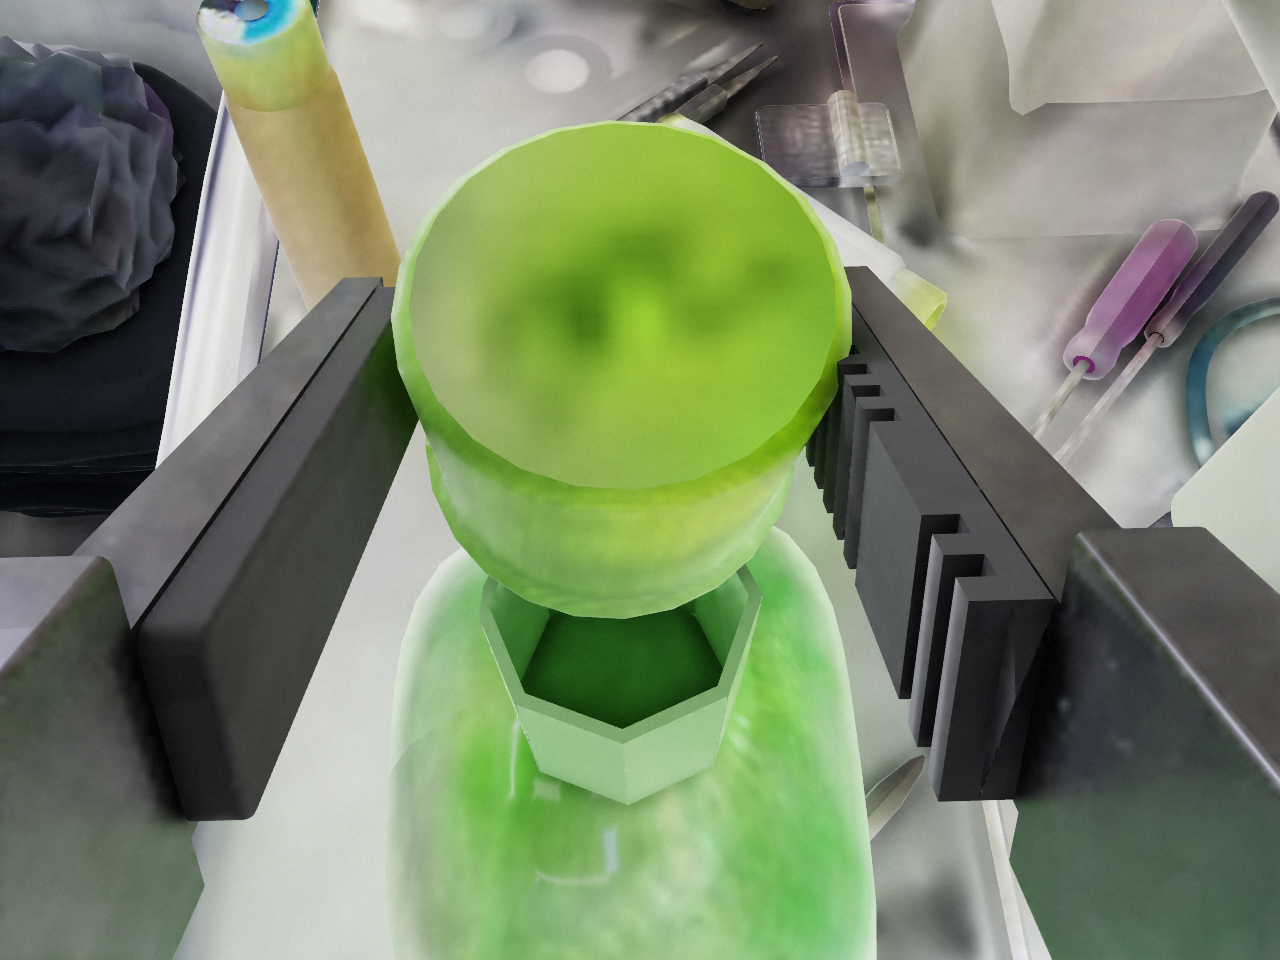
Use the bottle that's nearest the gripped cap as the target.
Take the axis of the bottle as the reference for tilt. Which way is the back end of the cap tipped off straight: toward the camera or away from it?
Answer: The back end is tipped toward the camera.
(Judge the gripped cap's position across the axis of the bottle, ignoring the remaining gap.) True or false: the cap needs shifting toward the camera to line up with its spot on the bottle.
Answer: True
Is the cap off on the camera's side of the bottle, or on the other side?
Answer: the other side
